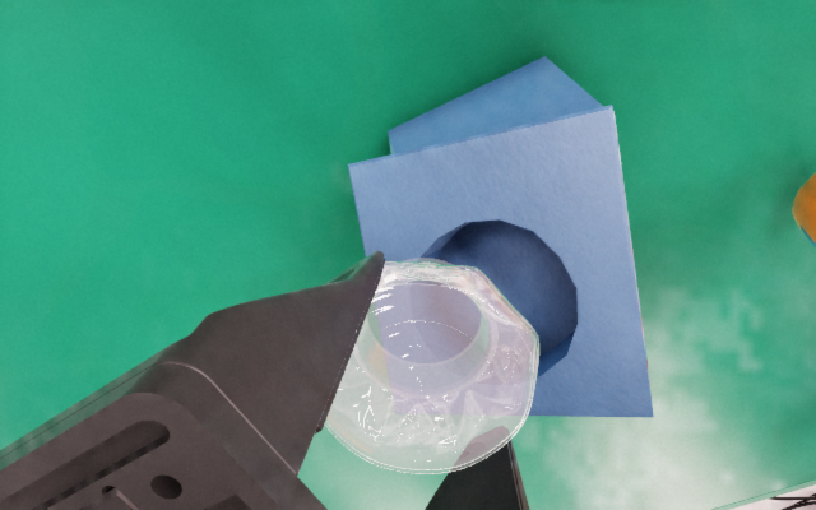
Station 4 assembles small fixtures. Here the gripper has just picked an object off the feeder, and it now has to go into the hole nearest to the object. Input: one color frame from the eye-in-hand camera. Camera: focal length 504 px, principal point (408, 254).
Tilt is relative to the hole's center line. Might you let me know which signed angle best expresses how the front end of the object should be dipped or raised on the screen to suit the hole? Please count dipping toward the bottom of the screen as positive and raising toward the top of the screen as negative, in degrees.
+10°
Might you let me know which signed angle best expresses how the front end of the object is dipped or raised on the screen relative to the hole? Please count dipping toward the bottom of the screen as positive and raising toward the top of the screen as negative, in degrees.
-10°
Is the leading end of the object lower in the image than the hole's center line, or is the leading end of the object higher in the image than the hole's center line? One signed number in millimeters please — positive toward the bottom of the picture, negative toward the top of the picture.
3
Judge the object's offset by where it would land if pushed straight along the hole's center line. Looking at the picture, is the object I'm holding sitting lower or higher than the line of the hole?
lower
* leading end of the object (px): (424, 314)
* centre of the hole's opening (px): (488, 305)
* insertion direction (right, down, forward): [0.39, -0.17, 0.90]
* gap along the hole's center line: 8 mm
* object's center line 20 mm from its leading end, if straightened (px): (400, 332)
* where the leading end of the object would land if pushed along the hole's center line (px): (432, 307)
